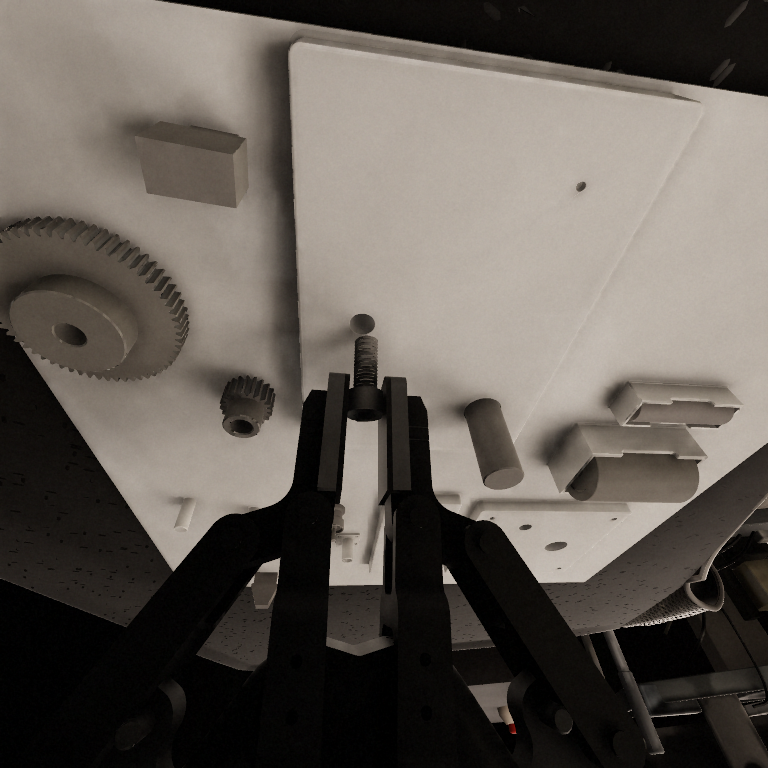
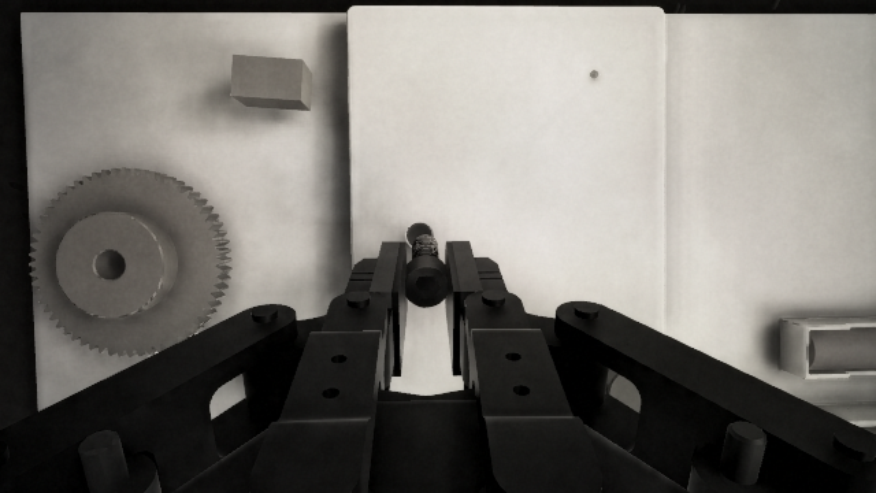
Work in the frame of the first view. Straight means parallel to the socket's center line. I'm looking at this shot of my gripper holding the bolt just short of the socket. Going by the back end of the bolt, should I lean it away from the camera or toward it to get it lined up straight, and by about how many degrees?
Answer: Toward the camera, 21°
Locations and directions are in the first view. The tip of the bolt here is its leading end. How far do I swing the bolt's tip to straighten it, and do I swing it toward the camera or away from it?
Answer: 21°, away from the camera
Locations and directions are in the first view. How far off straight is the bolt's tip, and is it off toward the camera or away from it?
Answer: 21°, toward the camera
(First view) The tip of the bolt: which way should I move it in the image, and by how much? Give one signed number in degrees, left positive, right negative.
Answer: 3°
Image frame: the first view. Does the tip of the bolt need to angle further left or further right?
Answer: Further left
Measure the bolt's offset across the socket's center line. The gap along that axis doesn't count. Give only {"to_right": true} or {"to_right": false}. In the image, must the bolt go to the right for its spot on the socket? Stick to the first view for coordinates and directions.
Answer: {"to_right": false}
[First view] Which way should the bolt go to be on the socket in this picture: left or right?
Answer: left
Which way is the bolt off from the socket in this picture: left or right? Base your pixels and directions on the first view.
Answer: right
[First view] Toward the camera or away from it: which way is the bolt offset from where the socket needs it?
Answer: Away
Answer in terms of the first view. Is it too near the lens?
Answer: No
